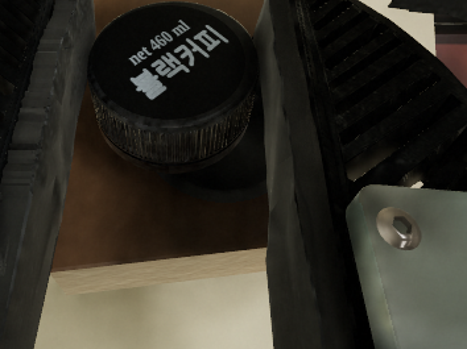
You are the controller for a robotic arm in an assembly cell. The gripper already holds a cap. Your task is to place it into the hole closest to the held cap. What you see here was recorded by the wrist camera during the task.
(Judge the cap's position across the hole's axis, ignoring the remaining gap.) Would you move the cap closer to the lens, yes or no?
No

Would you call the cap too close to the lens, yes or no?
Yes

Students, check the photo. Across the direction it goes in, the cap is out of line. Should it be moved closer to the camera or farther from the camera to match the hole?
Farther

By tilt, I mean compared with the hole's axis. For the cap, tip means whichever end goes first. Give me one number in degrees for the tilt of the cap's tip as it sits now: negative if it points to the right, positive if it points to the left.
-2°

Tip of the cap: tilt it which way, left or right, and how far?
2° to the left

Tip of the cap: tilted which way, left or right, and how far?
2° to the right

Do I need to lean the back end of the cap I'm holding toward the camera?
Yes.

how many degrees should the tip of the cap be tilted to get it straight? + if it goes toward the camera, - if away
-4°

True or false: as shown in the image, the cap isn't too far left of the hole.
False

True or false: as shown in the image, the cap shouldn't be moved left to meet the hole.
True
